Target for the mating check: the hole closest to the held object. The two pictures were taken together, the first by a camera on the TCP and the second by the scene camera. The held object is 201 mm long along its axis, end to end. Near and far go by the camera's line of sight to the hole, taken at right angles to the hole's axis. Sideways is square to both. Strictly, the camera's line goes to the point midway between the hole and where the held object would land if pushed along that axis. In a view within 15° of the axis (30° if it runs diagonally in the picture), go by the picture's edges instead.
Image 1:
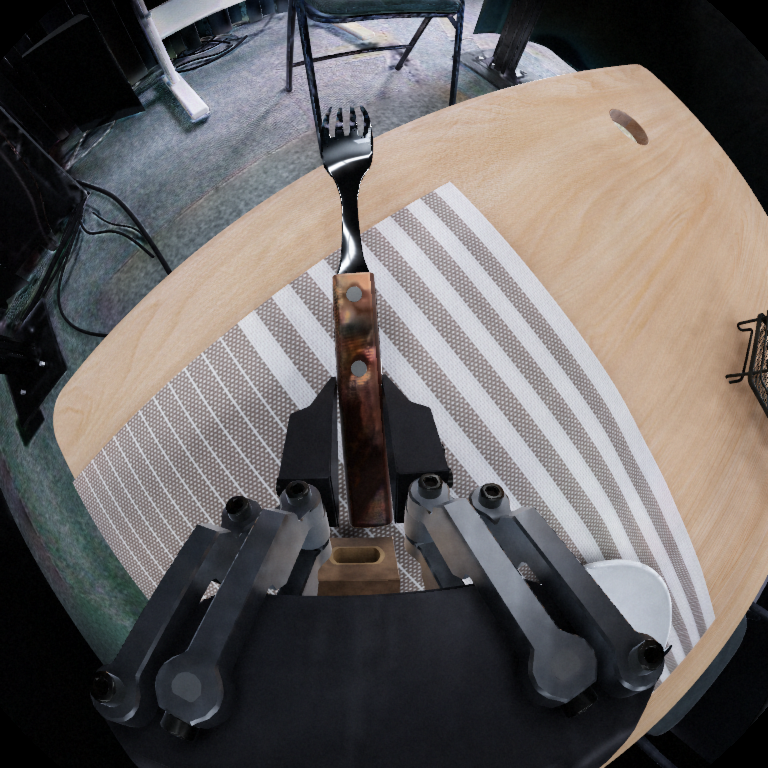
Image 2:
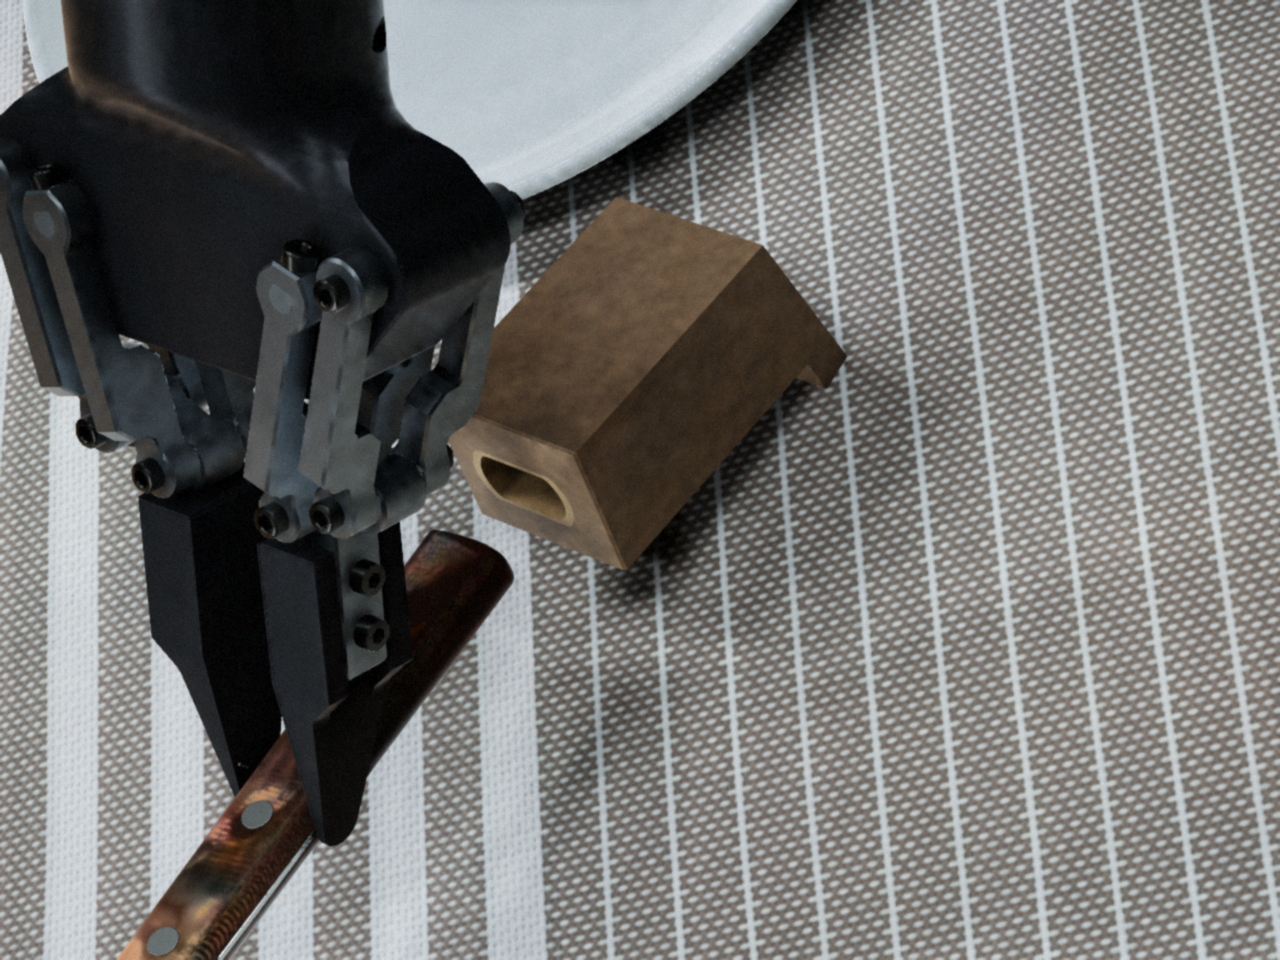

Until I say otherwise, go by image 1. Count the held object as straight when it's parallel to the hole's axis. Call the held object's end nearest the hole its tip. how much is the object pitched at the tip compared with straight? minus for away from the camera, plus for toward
+4°
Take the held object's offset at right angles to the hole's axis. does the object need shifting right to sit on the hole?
no
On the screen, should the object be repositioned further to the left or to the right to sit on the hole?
It should be repositioned further to the left.
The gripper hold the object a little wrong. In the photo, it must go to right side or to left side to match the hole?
Left side
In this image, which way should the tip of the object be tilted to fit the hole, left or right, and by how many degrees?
Left, 3 degrees
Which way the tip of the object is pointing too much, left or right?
It points too much to the right.
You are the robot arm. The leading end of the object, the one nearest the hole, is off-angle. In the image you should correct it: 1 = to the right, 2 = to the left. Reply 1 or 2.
2
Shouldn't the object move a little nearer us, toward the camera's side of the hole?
Yes
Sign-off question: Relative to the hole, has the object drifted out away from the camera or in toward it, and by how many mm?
Out away from the camera, 8 mm
